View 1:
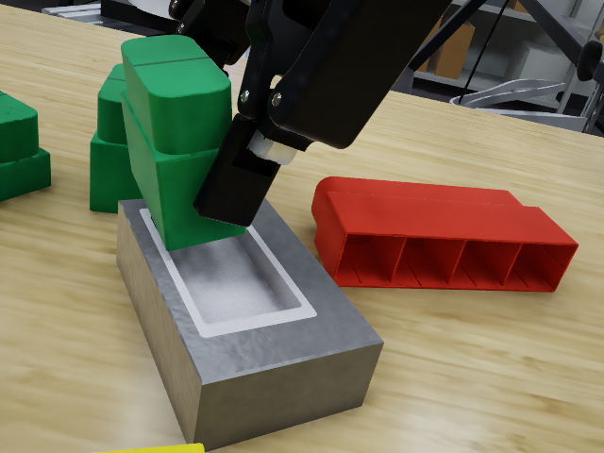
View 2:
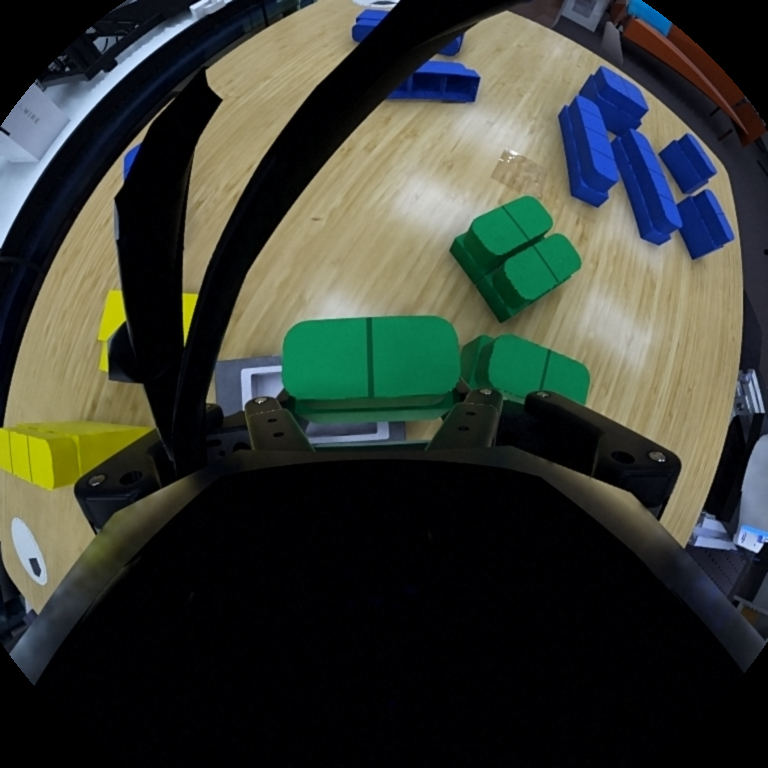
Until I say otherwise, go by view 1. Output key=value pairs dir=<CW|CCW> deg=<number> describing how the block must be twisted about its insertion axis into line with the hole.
dir=CCW deg=2

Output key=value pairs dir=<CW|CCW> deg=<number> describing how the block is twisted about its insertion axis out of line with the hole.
dir=CW deg=2

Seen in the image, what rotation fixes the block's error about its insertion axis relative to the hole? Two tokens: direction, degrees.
anticlockwise 2

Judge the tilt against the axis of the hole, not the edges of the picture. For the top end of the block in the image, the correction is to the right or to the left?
right

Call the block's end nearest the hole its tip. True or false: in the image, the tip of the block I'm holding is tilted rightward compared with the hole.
True

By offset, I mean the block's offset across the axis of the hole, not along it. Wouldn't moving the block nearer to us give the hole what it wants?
Yes

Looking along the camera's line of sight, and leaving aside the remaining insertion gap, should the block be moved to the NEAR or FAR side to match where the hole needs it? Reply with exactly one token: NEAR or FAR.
NEAR

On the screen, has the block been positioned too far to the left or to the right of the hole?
It has been positioned too far to the left.

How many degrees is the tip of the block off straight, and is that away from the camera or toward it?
4°, away from the camera
